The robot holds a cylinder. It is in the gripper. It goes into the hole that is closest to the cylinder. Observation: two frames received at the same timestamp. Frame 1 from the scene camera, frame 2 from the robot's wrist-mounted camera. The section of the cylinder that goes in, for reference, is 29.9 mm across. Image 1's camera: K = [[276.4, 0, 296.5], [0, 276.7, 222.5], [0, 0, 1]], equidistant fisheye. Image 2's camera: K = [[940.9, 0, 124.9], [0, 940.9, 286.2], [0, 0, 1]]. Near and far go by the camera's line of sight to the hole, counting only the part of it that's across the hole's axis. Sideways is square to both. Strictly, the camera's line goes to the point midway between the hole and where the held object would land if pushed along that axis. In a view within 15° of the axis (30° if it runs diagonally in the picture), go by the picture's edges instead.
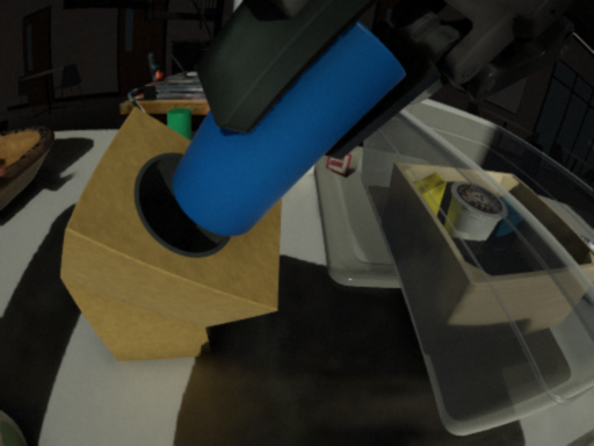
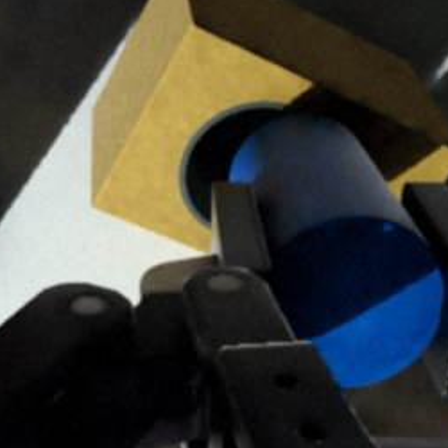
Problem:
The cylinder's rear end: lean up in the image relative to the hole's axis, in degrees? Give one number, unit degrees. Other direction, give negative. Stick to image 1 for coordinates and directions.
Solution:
+10
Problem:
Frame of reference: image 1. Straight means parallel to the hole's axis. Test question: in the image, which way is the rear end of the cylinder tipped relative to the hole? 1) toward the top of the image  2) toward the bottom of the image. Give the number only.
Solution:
1
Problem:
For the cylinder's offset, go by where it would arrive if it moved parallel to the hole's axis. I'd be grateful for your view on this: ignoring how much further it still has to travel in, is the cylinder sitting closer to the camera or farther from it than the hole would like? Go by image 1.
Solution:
farther
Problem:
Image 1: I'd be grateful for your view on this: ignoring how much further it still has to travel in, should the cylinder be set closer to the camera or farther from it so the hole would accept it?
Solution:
closer
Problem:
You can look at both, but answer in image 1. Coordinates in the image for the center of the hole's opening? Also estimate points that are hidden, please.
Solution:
x=188, y=201
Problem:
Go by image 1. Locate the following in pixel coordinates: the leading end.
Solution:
x=216, y=195
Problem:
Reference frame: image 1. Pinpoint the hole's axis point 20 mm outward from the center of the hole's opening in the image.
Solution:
x=226, y=166
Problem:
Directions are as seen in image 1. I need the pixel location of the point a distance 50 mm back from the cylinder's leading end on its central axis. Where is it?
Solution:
x=328, y=61
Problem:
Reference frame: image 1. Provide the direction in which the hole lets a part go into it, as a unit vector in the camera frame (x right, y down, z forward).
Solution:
[-0.73, 0.38, 0.57]
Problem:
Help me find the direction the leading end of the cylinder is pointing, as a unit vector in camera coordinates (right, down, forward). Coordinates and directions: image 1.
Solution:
[-0.63, 0.55, 0.55]
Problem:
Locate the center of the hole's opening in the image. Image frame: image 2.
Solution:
x=258, y=174
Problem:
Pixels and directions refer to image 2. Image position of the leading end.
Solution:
x=298, y=181
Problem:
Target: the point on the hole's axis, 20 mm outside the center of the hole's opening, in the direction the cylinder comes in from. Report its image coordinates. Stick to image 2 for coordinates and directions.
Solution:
x=271, y=224
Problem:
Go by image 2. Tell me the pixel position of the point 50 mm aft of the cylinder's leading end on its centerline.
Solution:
x=342, y=280
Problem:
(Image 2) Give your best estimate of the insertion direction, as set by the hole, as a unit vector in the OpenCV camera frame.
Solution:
[-0.02, -0.60, 0.80]
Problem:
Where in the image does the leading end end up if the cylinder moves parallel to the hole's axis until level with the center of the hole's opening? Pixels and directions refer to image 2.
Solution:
x=295, y=172
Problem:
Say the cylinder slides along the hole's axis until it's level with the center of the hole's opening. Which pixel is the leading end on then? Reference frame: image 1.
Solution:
x=209, y=201
